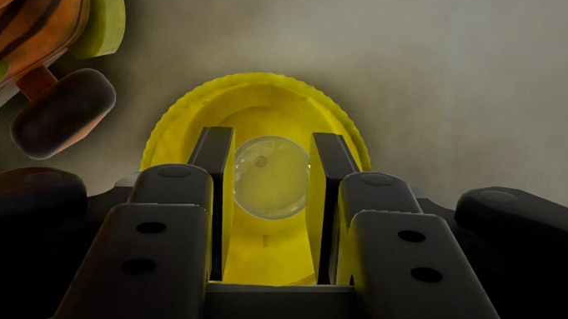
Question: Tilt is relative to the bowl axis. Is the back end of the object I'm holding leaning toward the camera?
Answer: No.

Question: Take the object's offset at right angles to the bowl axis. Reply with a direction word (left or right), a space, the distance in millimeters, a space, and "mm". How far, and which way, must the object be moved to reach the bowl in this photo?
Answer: left 3.2 mm

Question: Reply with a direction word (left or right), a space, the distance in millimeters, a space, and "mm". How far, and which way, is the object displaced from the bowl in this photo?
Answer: right 3.2 mm

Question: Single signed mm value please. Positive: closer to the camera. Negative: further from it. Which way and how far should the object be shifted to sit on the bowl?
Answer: -5.9
